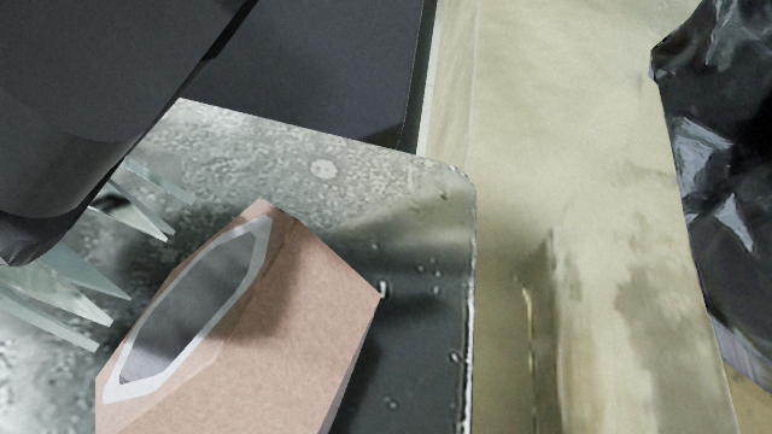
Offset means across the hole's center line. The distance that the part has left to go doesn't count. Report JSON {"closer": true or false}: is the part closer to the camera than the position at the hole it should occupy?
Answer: {"closer": true}
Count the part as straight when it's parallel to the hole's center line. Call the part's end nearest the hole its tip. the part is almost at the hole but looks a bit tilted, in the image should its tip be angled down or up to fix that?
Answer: its tip should be angled down.
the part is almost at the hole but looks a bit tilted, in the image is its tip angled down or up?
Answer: its tip is angled up.
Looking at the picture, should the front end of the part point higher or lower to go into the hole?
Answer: lower
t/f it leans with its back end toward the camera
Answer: false
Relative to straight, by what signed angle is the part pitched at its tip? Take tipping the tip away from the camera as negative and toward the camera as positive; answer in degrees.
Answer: +11.6°
